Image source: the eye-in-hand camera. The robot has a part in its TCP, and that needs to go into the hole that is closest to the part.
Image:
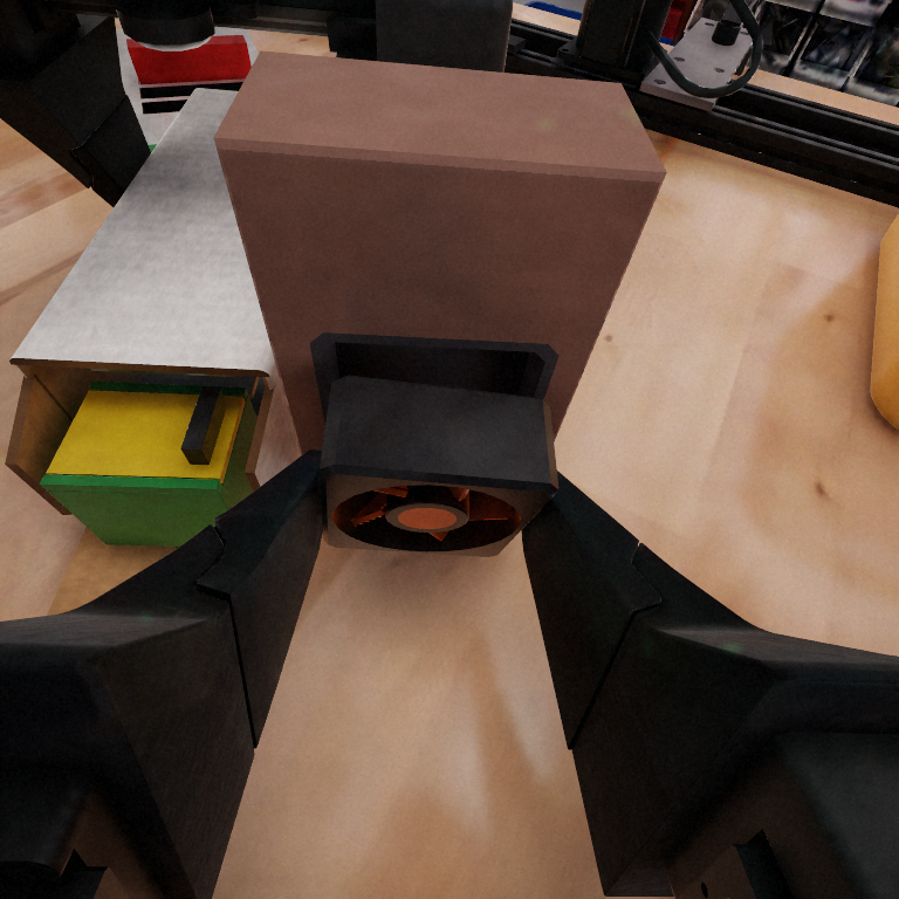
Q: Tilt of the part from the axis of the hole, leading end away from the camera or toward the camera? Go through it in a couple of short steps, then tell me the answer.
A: If it were straight, the part would be seen about 53° from end-on
It's seen about 60° from end-on
Its back end leans 60 - 53 = 7° away from the camera, so its leading end points toward the camera
Final answer: toward
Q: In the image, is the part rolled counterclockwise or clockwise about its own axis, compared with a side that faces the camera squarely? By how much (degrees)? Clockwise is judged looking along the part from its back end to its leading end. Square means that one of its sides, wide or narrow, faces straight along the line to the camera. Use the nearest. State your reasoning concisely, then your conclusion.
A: Across its leading end, its midline runs from [332, 428] to [520, 447]
Square to the camera, that would run from [333, 435] to [523, 440]
So it's rolled about 8° clockwise
Final answer: clockwise, 8°
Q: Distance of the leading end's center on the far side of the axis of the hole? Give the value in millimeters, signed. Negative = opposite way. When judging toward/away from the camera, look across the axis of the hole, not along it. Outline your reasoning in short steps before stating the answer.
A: Leading end at [429, 437], hole at [431, 418]
Gap along the axis ≈ 5.1 mm
Pushed straight in, it lands at [429, 420]
Its miss has a component of 1.6 px away from the camera
Scale that way ≈ 2.76 px/mm
Offset = 1.6 / 2.76 = 0.6 mm
Final answer: +0.6
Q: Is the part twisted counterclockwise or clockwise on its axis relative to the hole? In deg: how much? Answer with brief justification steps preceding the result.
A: Across its leading end, its midline runs from [332, 428] to [520, 447]
Matched to the hole, that would run from [333, 433] to [523, 442]
So it's rolled about 6° clockwise
Final answer: clockwise, 6°
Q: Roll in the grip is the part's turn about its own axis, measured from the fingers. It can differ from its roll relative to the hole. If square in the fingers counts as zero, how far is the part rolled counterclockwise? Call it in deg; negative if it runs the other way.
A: -6
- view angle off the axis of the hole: 51°
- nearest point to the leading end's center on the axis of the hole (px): [430, 436]
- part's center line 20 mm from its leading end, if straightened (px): [428, 518]
